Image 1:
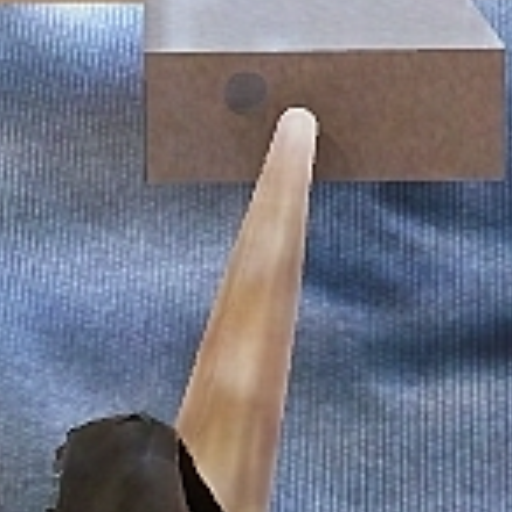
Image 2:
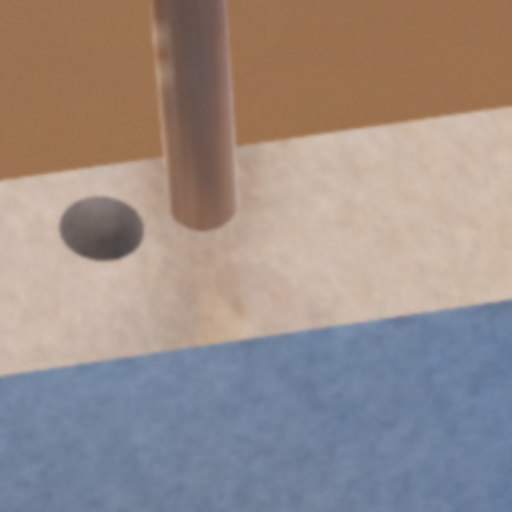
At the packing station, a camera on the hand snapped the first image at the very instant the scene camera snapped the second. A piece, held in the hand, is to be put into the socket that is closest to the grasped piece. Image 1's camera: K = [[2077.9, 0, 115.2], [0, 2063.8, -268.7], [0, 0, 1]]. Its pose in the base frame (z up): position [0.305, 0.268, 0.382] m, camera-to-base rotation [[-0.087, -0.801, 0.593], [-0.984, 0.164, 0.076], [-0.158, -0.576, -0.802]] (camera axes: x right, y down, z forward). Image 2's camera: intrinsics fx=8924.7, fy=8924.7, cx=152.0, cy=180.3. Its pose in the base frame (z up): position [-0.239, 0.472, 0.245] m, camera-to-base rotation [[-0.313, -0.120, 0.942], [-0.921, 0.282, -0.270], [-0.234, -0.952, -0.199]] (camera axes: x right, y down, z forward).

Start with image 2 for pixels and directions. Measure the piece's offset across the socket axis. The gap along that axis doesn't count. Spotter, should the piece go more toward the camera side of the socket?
No
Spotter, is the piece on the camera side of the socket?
Yes
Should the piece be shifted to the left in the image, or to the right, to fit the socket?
It should be shifted to the left.
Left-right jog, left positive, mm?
8 mm
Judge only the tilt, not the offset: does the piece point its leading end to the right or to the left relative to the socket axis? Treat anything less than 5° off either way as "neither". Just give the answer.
Right
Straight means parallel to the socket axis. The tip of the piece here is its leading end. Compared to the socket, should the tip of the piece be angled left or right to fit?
Left.
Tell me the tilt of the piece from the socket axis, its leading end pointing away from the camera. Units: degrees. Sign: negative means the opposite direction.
-4
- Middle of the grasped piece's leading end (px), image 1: (297, 126)
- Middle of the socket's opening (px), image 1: (246, 93)
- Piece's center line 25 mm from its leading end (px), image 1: (291, 154)
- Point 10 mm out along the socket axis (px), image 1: (249, 111)
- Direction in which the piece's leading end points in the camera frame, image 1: [0.12, 0.03, 0.99]
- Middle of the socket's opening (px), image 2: (101, 228)
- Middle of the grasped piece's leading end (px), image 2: (204, 215)
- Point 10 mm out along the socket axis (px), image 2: (110, 147)
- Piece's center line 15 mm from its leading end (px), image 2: (194, 80)
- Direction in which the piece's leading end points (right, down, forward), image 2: [0.06, 0.72, 0.69]
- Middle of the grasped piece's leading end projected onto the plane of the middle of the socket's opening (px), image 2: (200, 251)
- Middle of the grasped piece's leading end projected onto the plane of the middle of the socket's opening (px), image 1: (295, 118)
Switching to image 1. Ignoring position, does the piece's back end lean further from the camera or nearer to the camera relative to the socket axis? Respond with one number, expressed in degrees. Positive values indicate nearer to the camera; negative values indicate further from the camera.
+8
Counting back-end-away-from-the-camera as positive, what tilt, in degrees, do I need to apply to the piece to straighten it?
8 degrees
